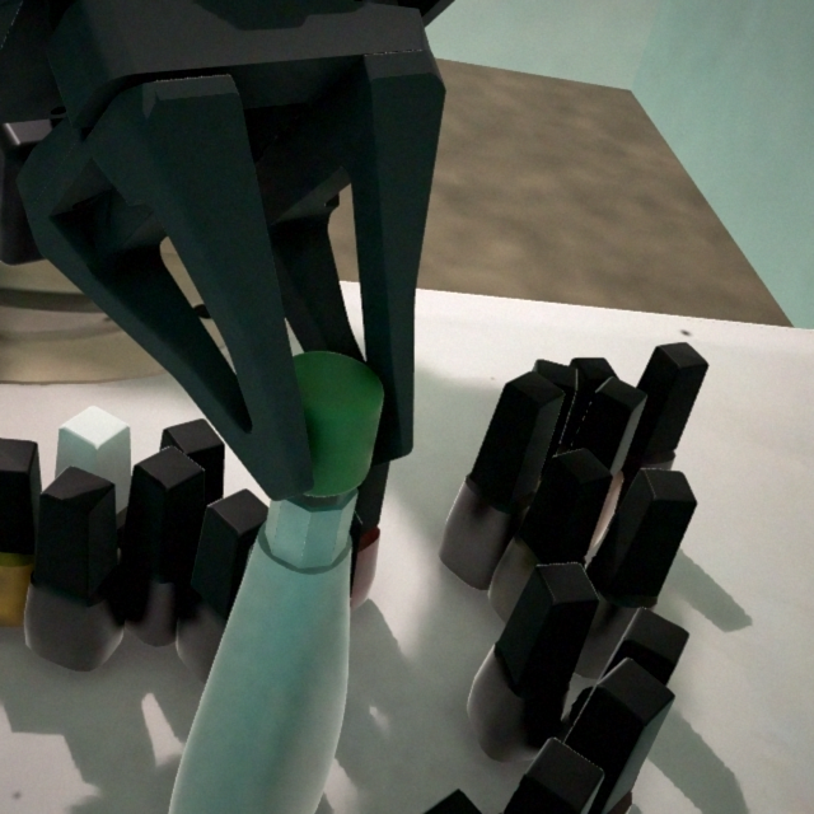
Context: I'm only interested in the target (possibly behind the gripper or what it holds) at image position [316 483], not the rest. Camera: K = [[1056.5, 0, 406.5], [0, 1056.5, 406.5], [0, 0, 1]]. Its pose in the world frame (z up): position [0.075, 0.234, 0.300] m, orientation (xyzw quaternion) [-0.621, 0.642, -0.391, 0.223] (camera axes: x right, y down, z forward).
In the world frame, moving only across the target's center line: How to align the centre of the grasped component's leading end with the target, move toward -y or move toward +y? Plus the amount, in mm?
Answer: -y, 1 mm
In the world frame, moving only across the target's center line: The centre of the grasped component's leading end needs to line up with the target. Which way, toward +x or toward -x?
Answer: -x
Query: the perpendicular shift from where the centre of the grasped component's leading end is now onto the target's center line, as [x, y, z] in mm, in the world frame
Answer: [-1.7, -0.8, 0.0]
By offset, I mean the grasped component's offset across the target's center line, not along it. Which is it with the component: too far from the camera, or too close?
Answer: Too far from the camera, 2 mm.
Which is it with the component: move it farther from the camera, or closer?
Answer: Move it closer to the camera, 2 mm.
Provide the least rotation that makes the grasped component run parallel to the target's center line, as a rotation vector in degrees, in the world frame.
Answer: [1, -1, 0]
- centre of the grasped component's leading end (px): (314, 463)
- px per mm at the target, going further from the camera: 3.1
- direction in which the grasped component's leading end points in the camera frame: [-0.17, 0.79, 0.59]
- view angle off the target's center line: 48.3°
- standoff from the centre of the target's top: 4 mm
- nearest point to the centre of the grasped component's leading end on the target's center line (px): (319, 469)
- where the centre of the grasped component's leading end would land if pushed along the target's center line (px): (312, 478)
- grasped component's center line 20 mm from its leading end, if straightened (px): (329, 389)
